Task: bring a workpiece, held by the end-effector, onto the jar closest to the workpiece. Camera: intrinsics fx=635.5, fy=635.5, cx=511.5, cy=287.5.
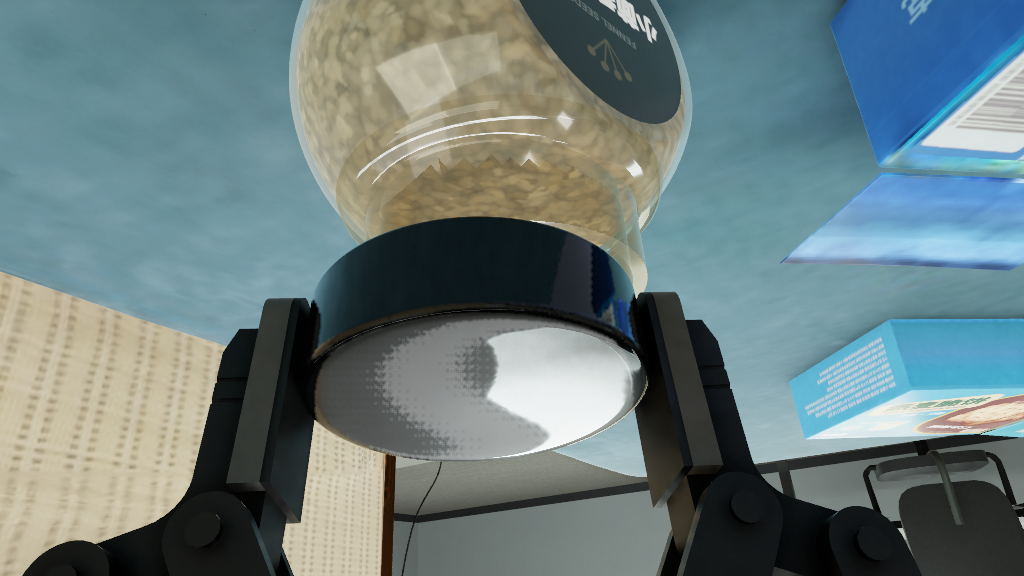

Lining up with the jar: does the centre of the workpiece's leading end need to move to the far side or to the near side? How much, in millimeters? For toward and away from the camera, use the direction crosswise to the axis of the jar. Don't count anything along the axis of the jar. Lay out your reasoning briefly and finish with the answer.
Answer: Leading end at [476, 320], jar at [505, 295]
Gap along the axis ≈ 6.7 mm
Pushed straight on, it lands at [475, 291]
Its miss has a component of 5.5 px to the near side
Scale that way ≈ 2.01 px/mm
Offset = 5.5 / 2.01 = 2.7 mm
=> Far side, 2.7 mm
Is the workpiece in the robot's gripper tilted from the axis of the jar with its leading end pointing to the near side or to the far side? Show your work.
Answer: If it were straight, the workpiece would be seen about 67° from end-on
It's seen about 57° from end-on
Its rear end leans 67 - 57 = 10° to the near side, so its leading end points to the far side
=> Far side
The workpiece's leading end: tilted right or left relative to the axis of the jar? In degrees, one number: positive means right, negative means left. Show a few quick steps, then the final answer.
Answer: Leading end at [476, 320]
10 mm back along its center line: [477, 362]
If it were straight, that would be at [477, 366]
The difference has a component of 0.0 px left
At about 4.98 px/mm, that's 0.0 / 4.98 = 0.0 mm
Its rear end leans asin(0.0 / 10) = 0° that way
=> 0
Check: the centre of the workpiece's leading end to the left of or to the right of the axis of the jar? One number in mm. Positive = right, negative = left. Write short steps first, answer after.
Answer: Leading end at [476, 320], jar at [505, 295]
Gap along the axis ≈ 6.7 mm
Pushed straight on, it lands at [475, 291]
Its miss has a component of 30.6 px left
Scale that way ≈ 4.63 px/mm
Offset = 30.6 / 4.63 = 6.6 mm
=> -6.6
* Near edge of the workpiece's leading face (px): [467, 213]
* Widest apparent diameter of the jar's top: 283 px
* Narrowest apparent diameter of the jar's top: 125 px
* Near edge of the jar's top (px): [506, 219]
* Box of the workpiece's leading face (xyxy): [311, 214, 635, 391]
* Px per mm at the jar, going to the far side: 2.0
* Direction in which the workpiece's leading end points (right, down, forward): [-0.06, -0.81, 0.58]
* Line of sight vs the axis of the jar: 65°
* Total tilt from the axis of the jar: 9°
